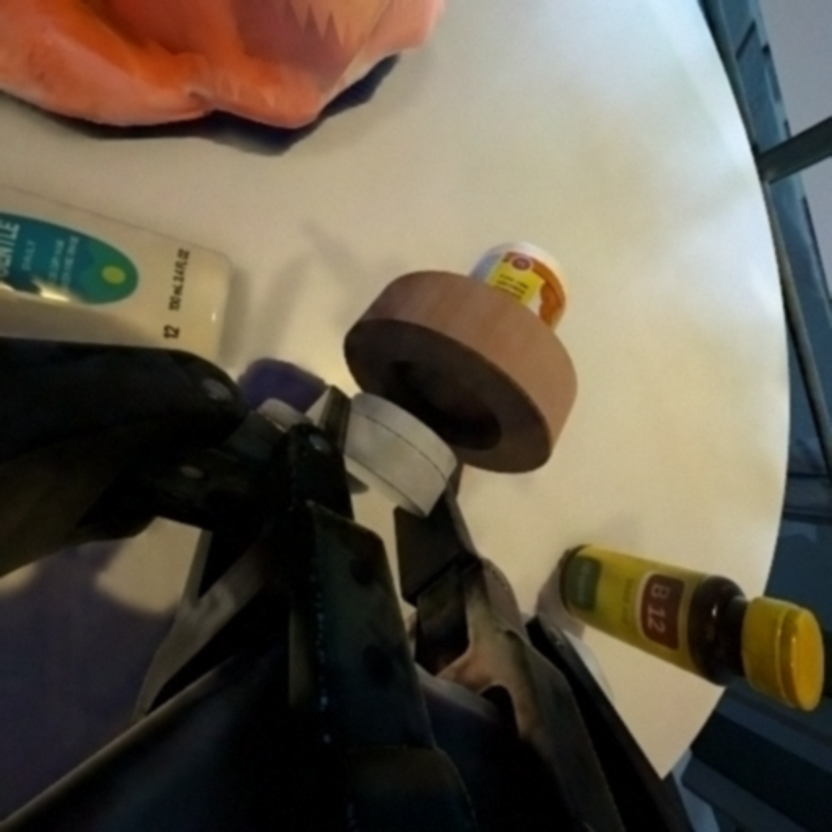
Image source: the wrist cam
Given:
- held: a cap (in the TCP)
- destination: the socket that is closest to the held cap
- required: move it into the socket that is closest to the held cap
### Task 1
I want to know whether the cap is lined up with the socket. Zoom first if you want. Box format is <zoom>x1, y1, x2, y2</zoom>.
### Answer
<zoom>290, 230, 590, 530</zoom>
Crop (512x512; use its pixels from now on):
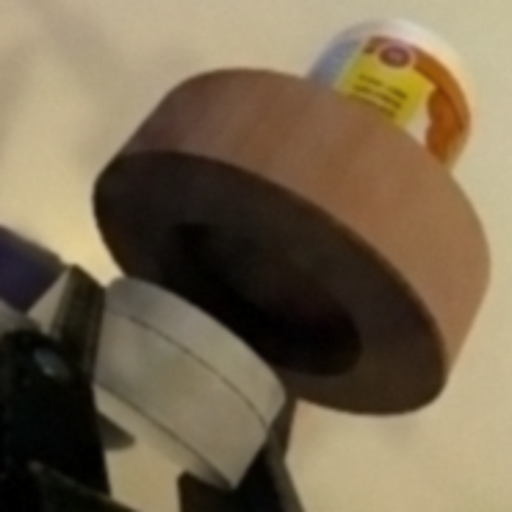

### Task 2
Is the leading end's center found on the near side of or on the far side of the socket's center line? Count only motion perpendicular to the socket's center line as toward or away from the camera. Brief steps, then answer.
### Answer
Leading end at (194, 345), socket at (252, 306)
Gap along the axis ≈ 11.5 mm
Pushed straight in, it lands at (226, 297)
Its miss has a component of 6.0 px to the far side
Scale that way ≈ 2.24 px/mm
Offset = 6.0 / 2.24 = 2.7 mm
=> Far side

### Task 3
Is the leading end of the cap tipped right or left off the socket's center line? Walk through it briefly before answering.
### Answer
Leading end at (194, 345)
10 mm back along its center line: (163, 390)
If it were straight, that would be at (165, 390)
The difference has a component of 1.6 px left
At about 5.69 px/mm, that's 1.6 / 5.69 = 0.3 mm
Its tail end leans asin(0.3 / 10) = 2° that way, so its leading end points right
=> Right

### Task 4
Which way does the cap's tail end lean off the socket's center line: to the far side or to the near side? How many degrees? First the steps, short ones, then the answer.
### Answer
Leading end at (194, 345)
10 mm back along its center line: (163, 390)
If it were straight, that would be at (165, 390)
The difference has a component of 0.9 px to the far side
At about 1.38 px/mm, that's 0.9 / 1.38 = 0.7 mm
Its tail end leans asin(0.7 / 10) = 4° that way, so its leading end points to the near side
=> Far side, 4 deg

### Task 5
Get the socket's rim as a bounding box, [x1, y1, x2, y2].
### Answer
[154, 222, 361, 376]

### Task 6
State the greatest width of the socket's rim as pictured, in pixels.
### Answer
237 px

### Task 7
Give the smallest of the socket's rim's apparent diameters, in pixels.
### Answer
101 px

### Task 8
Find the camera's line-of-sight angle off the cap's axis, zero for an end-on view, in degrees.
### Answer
75 deg

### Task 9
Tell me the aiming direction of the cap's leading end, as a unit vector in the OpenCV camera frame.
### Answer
[0.54, -0.78, 0.31]
